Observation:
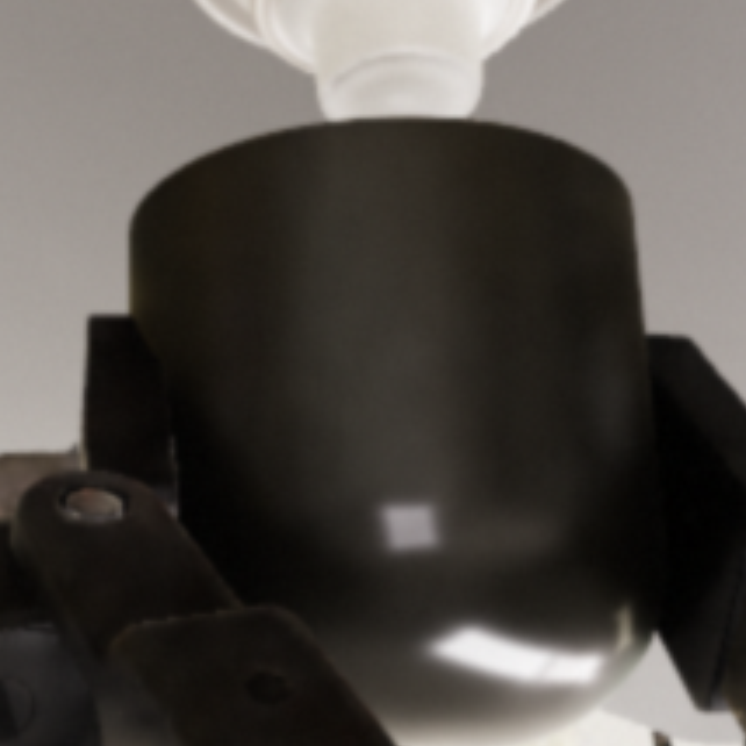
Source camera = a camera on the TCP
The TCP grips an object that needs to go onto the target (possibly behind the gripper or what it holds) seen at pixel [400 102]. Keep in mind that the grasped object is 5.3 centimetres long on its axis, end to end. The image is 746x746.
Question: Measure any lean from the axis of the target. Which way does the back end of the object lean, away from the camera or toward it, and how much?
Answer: Away from the camera, 5 degrees.
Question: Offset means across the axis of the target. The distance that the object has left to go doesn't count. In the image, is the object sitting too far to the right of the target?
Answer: No
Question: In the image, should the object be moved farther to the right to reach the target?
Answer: Yes
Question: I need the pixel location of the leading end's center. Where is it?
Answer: [375, 233]
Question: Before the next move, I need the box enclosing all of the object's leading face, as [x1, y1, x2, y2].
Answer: [129, 114, 632, 323]
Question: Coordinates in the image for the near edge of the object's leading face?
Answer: [365, 116]
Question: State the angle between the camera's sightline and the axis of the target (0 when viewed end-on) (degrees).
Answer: 56 deg
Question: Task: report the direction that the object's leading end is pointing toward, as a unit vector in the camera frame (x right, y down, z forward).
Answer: [0.01, -0.93, 0.37]
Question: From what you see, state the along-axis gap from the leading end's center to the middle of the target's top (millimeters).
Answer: 16.3 mm
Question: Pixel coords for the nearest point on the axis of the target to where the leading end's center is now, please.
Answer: [409, 232]
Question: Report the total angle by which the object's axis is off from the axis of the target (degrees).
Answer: 5 deg
